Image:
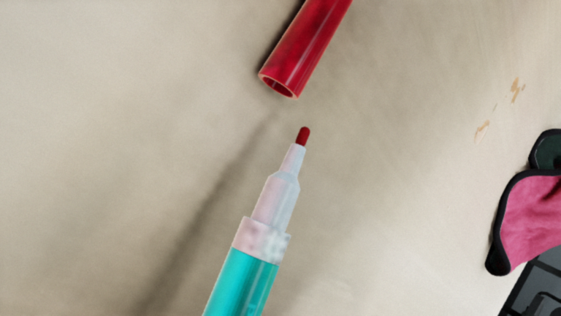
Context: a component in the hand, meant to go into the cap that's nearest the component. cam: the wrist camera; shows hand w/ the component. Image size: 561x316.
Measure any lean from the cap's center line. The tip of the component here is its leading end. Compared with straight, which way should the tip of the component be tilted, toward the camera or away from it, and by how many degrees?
Toward the camera, 11°

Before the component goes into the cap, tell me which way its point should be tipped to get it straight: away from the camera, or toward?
Toward

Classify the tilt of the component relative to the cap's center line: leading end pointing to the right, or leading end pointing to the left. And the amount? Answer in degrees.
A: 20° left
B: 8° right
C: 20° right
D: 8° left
D

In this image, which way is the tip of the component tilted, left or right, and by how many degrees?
Left, 8 degrees

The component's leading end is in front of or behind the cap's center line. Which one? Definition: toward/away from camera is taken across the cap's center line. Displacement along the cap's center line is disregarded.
In front

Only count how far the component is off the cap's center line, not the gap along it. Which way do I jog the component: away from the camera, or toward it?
away

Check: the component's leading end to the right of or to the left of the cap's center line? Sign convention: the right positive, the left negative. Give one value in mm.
15.6

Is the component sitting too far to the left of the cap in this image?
No

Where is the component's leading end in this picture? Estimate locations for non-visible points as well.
(306,127)

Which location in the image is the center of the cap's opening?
(277,87)

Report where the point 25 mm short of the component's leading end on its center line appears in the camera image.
(278,197)

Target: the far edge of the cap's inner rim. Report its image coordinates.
(276,91)

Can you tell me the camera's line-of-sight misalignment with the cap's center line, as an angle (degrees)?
77

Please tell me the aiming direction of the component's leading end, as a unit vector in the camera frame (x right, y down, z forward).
[0.37, -0.90, 0.22]

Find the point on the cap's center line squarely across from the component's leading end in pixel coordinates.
(265,107)

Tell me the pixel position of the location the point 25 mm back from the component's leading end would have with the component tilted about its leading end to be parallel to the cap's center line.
(267,192)

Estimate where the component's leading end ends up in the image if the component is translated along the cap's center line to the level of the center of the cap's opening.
(319,106)
